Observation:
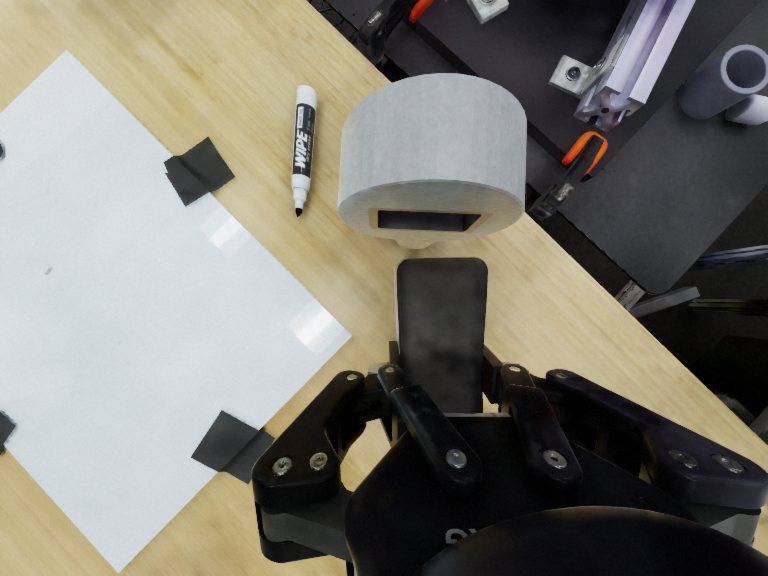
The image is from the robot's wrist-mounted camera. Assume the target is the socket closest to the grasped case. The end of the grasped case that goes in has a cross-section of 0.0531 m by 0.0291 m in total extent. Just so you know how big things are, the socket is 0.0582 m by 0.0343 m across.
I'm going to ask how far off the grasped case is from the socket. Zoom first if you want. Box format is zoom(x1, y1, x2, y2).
zoom(260, 170, 600, 510)
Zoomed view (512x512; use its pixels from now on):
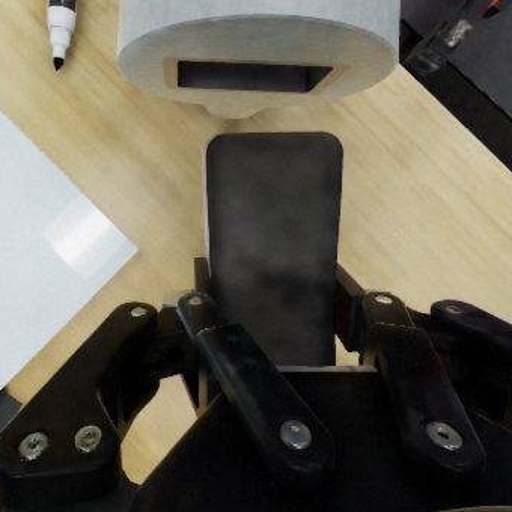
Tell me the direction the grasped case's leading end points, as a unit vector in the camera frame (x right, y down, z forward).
[-0.01, -1.00, -0.09]
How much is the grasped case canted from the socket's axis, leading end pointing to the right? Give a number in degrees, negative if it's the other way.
-2
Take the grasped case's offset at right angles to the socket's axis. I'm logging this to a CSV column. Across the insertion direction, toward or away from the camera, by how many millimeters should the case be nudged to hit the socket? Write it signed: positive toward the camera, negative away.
4.1
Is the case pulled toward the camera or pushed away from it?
pushed
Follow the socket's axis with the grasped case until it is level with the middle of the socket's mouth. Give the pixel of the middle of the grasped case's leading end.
(269, 81)
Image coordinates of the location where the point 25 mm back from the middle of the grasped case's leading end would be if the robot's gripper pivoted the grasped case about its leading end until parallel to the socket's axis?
(265, 192)
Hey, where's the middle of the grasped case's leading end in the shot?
(267, 131)
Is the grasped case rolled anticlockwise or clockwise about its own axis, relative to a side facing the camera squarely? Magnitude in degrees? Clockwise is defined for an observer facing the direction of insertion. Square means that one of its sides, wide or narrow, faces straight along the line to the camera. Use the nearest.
11° clockwise
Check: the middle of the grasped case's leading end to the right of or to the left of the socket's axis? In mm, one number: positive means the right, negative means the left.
8.4
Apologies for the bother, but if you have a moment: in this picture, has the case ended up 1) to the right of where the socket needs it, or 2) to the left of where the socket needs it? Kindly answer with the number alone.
1
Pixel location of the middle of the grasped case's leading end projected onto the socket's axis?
(246, 129)
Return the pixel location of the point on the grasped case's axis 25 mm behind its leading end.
(267, 192)
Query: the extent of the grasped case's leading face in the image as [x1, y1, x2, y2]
[211, 128, 329, 133]
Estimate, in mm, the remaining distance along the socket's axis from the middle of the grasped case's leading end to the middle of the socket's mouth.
20.4 mm
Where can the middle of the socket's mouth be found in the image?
(248, 78)
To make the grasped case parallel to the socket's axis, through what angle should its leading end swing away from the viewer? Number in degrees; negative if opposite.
8
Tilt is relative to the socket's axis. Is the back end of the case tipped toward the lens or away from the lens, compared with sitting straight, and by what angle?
Away from the lens, 8°
